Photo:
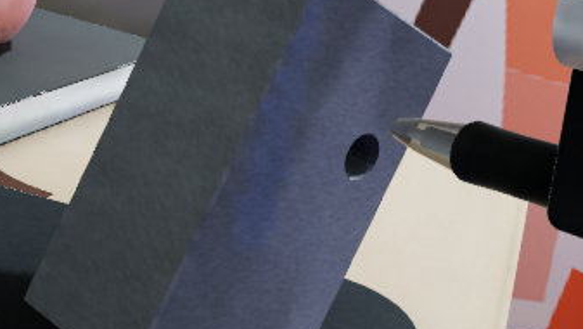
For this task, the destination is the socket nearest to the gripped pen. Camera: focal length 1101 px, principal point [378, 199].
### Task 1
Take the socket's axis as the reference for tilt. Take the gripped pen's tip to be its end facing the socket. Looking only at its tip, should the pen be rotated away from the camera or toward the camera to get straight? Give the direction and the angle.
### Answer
Toward the camera, 2.0°

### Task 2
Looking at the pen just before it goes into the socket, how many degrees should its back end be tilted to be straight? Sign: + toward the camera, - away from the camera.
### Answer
-2.0°

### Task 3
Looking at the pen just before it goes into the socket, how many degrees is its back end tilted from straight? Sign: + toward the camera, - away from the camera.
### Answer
+2.0°

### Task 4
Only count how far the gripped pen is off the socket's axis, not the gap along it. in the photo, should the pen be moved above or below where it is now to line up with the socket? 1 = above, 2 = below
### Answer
2

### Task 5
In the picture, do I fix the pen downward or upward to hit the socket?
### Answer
Fix it downward in the picture.

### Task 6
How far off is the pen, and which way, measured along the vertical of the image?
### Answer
8 mm toward the top

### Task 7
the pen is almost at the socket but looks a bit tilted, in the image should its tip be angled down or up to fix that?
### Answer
its tip should be angled up.

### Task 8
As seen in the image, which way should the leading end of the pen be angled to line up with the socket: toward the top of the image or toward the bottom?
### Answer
top

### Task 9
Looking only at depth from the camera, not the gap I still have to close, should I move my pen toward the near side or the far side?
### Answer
Toward the far side.

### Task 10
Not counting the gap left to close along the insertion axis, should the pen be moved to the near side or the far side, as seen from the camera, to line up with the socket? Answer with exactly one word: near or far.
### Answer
far

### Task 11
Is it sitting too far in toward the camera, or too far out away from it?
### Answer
Too far in toward the camera
